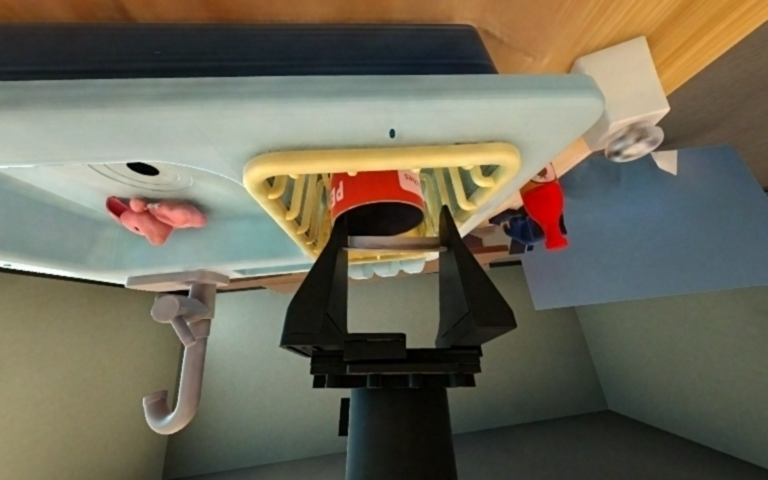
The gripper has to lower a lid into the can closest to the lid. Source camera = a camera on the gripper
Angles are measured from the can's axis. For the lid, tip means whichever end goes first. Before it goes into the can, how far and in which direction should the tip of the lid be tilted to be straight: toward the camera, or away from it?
18° away from the camera

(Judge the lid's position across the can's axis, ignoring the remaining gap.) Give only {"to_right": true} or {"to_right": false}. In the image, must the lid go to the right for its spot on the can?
{"to_right": false}

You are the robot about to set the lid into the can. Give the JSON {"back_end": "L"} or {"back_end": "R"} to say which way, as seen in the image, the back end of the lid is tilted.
{"back_end": "L"}
